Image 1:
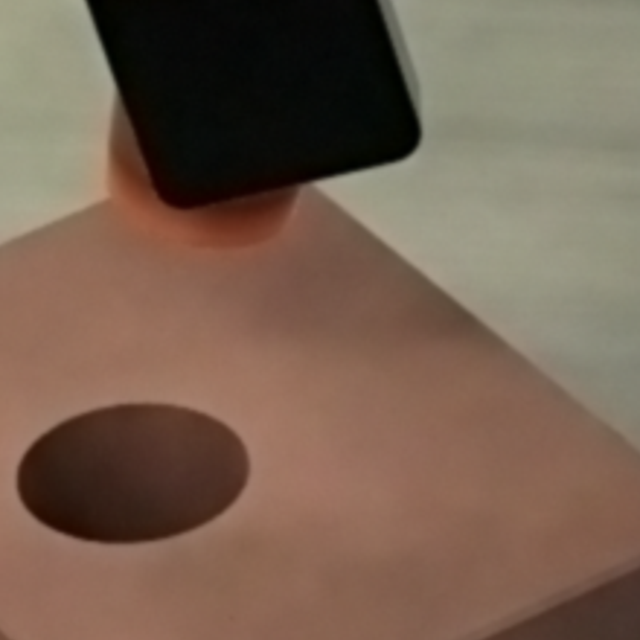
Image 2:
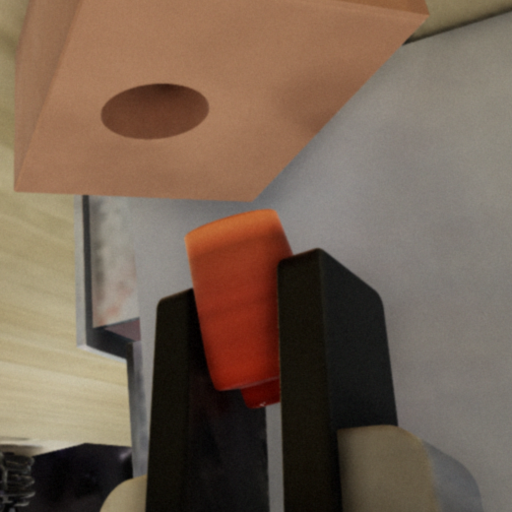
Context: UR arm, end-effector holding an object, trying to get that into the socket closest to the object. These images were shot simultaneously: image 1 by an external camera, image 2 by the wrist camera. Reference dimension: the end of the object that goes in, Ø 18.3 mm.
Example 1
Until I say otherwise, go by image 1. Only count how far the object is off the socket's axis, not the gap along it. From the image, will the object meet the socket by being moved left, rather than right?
Yes
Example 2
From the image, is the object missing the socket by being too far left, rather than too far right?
No
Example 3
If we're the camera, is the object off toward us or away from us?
away from us
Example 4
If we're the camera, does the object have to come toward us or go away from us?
toward us
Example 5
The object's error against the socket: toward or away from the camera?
Away
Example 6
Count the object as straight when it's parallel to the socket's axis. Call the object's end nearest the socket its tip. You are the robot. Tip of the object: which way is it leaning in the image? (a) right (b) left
b
